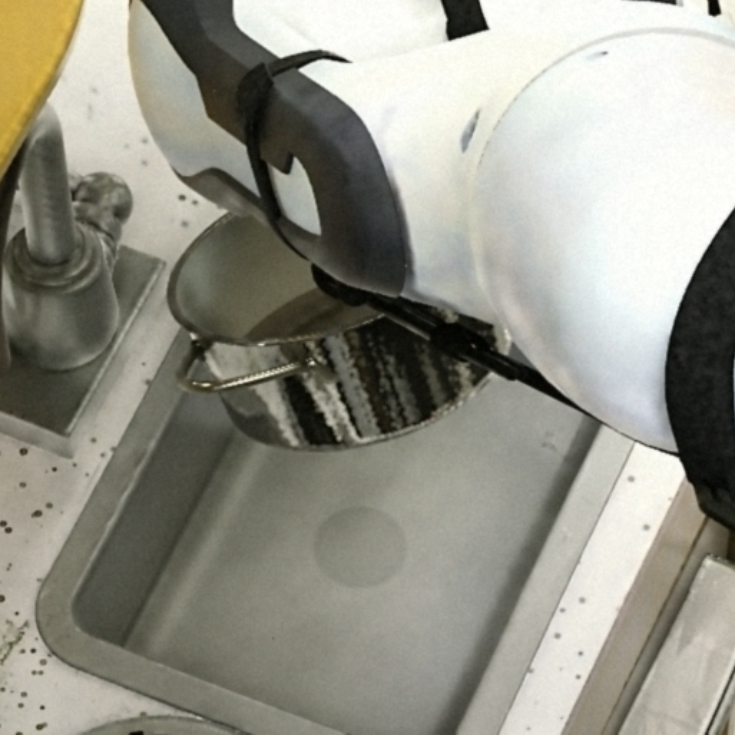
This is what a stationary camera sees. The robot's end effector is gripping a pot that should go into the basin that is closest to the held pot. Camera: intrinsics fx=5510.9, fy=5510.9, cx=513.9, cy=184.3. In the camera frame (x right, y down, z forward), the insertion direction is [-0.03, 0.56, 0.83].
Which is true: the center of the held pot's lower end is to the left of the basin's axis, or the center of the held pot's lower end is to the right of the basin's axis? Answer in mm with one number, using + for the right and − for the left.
4.3
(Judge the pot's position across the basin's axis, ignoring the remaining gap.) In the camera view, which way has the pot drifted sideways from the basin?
To the right
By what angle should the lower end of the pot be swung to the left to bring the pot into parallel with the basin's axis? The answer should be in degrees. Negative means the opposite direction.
18
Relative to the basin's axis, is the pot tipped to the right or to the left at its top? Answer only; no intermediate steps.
left
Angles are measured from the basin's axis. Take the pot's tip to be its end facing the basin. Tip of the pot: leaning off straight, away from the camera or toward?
Toward
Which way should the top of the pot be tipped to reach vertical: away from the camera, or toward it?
toward
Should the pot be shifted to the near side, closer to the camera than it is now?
Yes
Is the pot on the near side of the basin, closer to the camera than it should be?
No
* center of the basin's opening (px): (364, 463)
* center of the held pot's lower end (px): (376, 378)
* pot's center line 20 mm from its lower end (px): (361, 335)
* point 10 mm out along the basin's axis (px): (364, 450)
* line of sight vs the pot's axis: 61°
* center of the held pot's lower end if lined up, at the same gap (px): (365, 395)
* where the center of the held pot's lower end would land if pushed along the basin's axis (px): (375, 446)
